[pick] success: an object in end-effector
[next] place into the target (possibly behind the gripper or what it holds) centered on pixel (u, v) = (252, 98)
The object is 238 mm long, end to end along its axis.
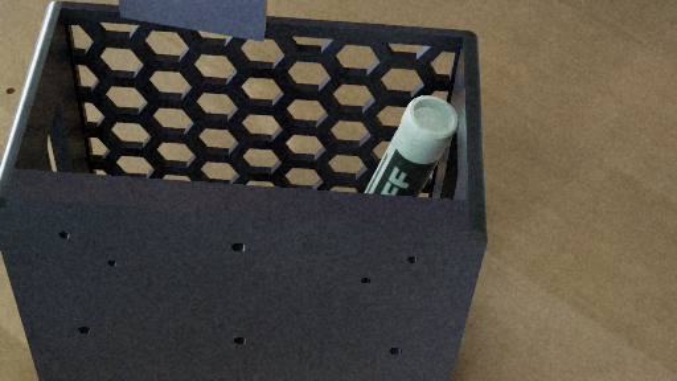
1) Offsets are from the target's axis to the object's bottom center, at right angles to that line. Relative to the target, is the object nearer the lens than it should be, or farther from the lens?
Farther

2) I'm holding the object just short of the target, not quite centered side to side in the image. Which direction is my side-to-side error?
Leftward.

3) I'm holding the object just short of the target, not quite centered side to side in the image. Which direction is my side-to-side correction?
Rightward.

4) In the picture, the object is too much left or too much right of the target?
Too much left

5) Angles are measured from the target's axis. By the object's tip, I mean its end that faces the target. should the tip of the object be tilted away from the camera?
no

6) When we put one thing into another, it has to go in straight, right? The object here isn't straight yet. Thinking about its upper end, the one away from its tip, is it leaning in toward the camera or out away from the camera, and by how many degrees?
In toward the camera, 2 degrees.
